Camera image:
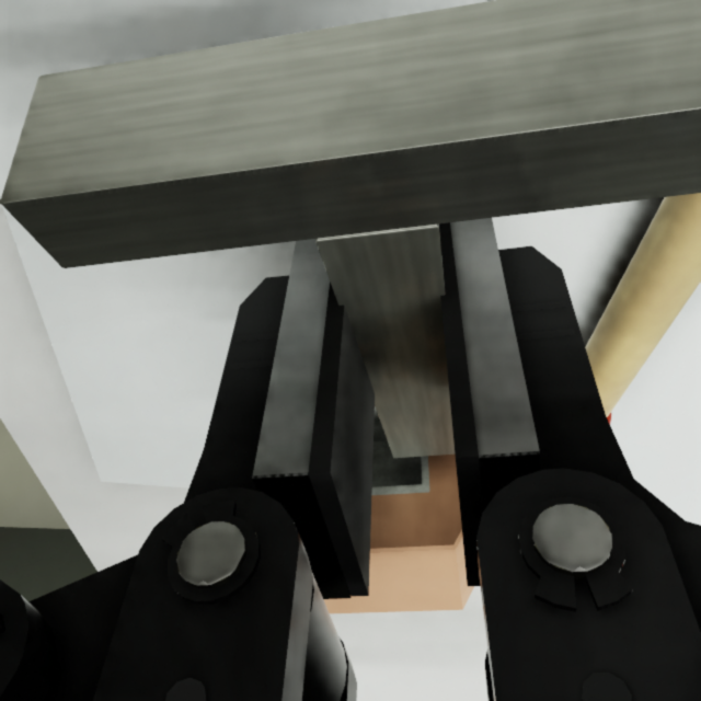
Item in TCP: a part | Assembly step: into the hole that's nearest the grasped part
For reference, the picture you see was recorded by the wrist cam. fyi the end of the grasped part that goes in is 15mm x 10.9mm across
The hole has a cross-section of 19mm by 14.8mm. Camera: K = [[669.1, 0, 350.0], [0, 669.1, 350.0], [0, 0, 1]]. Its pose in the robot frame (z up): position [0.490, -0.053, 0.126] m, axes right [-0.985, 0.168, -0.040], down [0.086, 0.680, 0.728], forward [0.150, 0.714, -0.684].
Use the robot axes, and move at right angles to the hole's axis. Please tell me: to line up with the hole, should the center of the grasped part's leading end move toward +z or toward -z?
+z
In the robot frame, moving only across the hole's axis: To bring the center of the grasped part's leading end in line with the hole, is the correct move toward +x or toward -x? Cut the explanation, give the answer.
+x
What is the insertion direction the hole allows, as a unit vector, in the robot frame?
[0.00, 1.00, 0.00]
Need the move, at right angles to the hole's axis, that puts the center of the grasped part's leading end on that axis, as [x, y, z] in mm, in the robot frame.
[8.5, 0.0, 1.0]
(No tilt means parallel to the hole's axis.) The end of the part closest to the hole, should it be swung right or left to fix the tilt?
It should be swung left.
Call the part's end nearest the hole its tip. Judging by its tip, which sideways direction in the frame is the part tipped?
Right
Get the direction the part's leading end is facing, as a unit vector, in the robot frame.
[0.00, 0.96, -0.26]
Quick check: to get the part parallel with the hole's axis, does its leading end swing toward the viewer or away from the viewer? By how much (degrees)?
15.1° toward
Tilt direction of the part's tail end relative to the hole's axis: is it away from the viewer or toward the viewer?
Toward
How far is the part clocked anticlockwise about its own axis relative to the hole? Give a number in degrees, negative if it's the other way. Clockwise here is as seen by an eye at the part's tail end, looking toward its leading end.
0.2
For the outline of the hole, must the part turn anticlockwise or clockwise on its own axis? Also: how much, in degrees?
0.2° clockwise
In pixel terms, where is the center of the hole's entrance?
(378, 440)
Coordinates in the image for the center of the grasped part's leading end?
(423, 414)
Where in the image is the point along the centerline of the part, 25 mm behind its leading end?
(409, 344)
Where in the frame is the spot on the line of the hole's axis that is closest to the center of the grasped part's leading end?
(373, 422)
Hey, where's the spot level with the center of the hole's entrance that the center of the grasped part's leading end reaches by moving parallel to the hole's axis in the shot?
(426, 432)
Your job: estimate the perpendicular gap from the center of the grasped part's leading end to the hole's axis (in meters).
0.0086
